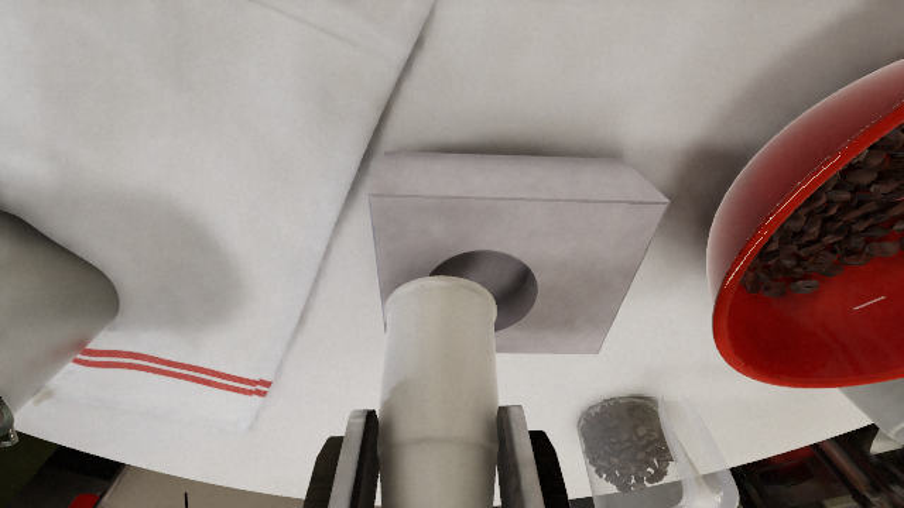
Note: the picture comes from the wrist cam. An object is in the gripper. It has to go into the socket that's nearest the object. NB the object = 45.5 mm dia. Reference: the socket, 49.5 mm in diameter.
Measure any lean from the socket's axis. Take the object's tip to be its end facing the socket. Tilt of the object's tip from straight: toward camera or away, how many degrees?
Toward, 8°
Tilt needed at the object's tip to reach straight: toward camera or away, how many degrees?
Away, 8°
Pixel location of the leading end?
(440, 311)
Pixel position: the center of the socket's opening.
(480, 296)
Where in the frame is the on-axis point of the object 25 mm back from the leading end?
(441, 369)
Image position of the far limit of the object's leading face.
(444, 340)
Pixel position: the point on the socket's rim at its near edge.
(480, 250)
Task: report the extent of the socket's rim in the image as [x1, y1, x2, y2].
[422, 250, 537, 334]
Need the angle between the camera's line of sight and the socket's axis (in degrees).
44
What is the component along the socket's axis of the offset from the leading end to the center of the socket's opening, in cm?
0.90
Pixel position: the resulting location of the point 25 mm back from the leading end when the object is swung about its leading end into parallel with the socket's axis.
(440, 364)
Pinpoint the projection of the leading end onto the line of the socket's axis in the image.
(481, 311)
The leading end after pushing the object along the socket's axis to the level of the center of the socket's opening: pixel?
(441, 296)
